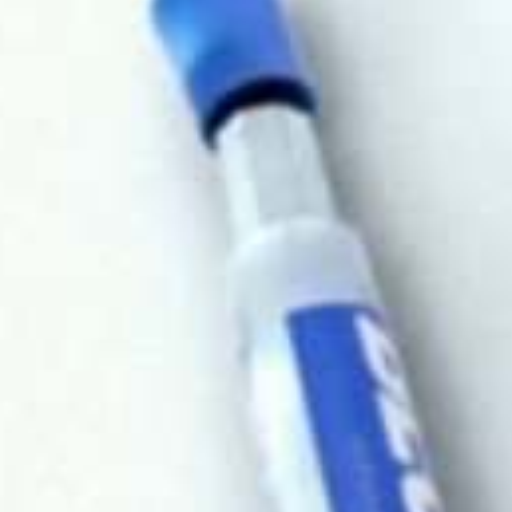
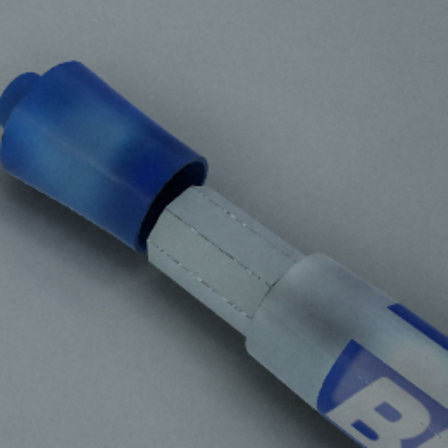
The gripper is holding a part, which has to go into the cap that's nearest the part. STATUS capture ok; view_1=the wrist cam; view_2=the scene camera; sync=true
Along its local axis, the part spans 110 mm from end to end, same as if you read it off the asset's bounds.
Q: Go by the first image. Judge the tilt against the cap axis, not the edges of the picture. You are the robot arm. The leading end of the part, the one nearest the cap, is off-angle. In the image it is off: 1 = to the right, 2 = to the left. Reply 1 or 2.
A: 1
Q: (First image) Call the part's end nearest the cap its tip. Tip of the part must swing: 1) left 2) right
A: 1
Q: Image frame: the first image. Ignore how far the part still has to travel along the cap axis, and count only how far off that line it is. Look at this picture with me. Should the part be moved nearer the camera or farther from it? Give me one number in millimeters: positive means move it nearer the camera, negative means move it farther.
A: +1.5 mm
